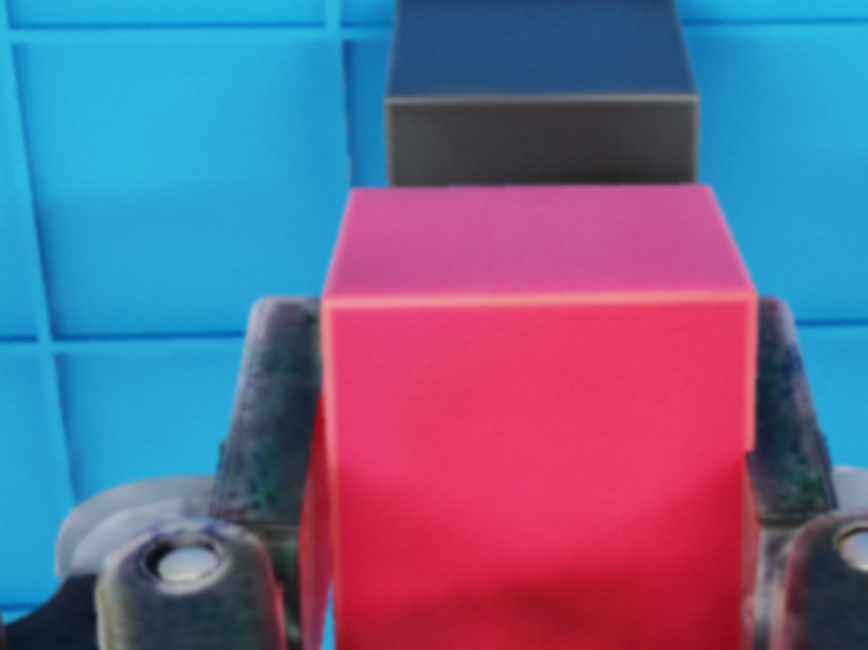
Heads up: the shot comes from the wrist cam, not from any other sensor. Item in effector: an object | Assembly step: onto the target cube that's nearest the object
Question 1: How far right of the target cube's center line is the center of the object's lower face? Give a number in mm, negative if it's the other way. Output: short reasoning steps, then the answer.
Leading end at (533, 354), target cube at (543, 238)
Gap along the axis ≈ 29.6 mm
Pushed straight on, it lands at (527, 224)
Its miss has a component of 14.7 px left
Scale that way ≈ 8.83 px/mm
Offset = 14.7 / 8.83 = 1.7 mm
Answer: -1.7
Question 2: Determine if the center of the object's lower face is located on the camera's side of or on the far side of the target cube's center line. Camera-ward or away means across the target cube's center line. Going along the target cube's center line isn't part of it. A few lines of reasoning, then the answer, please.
Leading end at (533, 354), target cube at (543, 238)
Gap along the axis ≈ 29.6 mm
Pushed straight on, it lands at (527, 224)
Its miss has a component of 15.4 px towards the camera
Scale that way ≈ 7.89 px/mm
Offset = 15.4 / 7.89 = 2.0 mm
Answer: Camera's side
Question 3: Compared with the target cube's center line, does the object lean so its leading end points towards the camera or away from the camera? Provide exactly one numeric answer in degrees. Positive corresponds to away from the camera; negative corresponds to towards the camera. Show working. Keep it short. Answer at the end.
If it were straight, the object would be seen about 30° from end-on
It's seen about 20° from end-on
Its back end leans 30 - 20 = 10° towards the camera, so its leading end points away from the camera
Answer: 10
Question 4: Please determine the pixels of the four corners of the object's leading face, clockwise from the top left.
(349, 186), (711, 182), (704, 511), (361, 520)
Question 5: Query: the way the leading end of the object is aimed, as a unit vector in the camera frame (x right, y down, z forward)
[-0.09, -0.28, 0.96]
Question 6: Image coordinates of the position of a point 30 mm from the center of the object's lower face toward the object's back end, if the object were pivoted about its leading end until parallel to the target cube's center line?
(540, 529)
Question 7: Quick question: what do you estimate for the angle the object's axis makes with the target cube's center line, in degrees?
10 degrees
